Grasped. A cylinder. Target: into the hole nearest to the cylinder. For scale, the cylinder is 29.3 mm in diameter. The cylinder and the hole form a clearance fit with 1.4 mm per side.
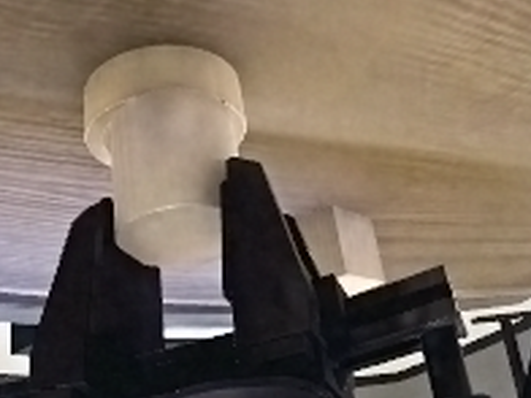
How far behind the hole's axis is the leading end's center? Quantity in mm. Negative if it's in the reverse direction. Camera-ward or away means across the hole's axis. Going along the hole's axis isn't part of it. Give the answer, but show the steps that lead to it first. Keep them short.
Leading end at (171, 126), hole at (165, 139)
Gap along the axis ≈ 3.2 mm
Pushed straight in, it lands at (170, 115)
Its miss has a component of 23.1 px toward the viewer
Scale that way ≈ 2.07 px/mm
Offset = 23.1 / 2.07 = 11.2 mm
Final answer: -11.2
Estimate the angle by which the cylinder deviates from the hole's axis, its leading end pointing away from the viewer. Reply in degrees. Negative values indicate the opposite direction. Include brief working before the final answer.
Leading end at (171, 126)
30 mm back along its center line: (183, 236)
If it were straight, that would be at (182, 242)
The difference has a component of 5.0 px toward the viewer
At about 1.68 px/mm, that's 5.0 / 1.68 = 3.0 mm
Its back end leans asin(3.0 / 30) = 6° that way, so its leading end points away from the viewer
Final answer: 6
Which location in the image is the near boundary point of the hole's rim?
(162, 104)
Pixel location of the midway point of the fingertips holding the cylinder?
(187, 207)
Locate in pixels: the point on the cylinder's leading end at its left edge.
(110, 132)
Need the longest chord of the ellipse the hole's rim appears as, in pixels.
127 px
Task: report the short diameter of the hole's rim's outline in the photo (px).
64 px
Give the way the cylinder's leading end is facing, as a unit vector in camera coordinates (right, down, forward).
[-0.11, -0.73, 0.67]
